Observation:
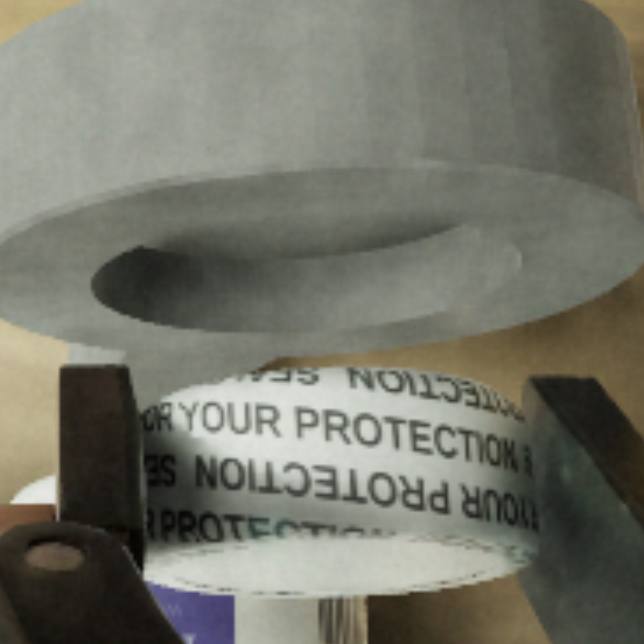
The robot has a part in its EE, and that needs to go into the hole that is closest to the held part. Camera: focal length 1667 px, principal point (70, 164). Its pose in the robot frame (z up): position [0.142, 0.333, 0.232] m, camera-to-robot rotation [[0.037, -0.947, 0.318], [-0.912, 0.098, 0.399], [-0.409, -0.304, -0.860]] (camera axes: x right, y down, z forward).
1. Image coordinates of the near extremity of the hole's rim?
(297, 215)
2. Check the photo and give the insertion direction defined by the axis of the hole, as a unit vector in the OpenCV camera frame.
[-0.02, -0.94, 0.34]
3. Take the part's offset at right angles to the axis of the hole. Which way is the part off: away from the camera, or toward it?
toward
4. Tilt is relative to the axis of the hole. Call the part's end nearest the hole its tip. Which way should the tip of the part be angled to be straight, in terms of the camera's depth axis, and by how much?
Toward the camera, 3°
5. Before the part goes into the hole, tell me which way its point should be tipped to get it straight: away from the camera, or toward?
Toward
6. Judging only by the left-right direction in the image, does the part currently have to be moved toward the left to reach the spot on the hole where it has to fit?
Yes
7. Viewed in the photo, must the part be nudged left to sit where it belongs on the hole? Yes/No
Yes
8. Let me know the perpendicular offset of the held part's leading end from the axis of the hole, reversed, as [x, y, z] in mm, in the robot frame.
[-0.2, 2.5, -5.7]
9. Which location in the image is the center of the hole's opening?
(303, 280)
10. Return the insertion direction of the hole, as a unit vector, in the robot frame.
[1.00, 0.06, 0.00]
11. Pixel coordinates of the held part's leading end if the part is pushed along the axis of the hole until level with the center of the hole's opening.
(310, 264)
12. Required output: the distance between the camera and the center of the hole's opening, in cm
18.1 cm
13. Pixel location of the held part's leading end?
(321, 415)
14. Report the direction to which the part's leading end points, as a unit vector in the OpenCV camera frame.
[-0.01, -0.92, 0.39]
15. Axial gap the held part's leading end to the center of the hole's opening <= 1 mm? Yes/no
no
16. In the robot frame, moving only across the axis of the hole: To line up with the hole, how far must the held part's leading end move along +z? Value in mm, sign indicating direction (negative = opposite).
-6
